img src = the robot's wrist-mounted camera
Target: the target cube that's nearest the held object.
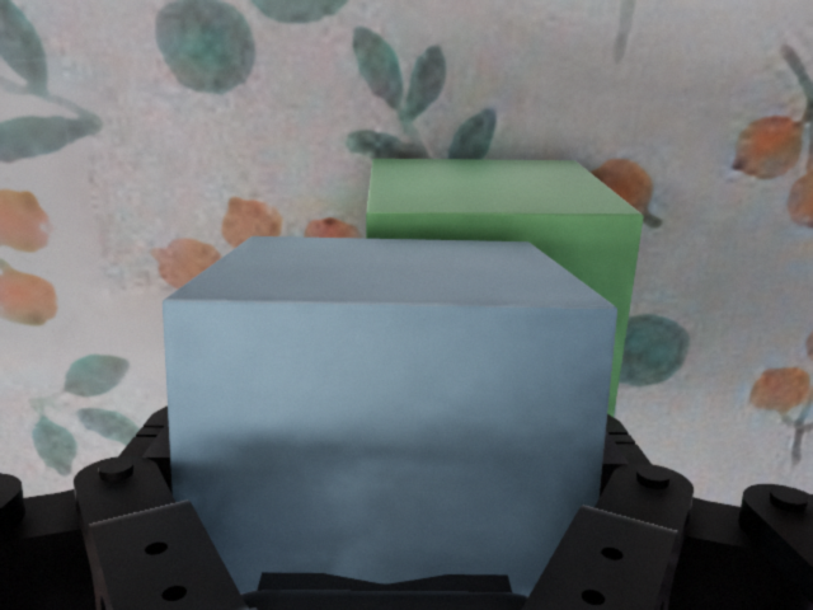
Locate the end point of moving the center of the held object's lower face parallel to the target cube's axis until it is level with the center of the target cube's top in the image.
(388, 359)
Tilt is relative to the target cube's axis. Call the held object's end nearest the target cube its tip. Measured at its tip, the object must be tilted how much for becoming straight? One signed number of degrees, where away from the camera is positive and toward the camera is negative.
-8°
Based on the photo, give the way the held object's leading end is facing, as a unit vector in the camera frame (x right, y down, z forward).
[-0.02, -0.24, 0.97]
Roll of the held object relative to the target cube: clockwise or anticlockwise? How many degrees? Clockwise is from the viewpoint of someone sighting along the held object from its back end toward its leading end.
clockwise, 1°
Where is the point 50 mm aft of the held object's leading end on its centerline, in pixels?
(386, 459)
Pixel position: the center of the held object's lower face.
(388, 372)
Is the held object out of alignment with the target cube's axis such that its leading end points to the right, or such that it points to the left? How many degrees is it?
left, 1°
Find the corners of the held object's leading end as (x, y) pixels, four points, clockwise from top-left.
(249, 235), (530, 241), (512, 497), (256, 493)
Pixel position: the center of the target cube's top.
(496, 341)
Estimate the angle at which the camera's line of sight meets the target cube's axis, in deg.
26°
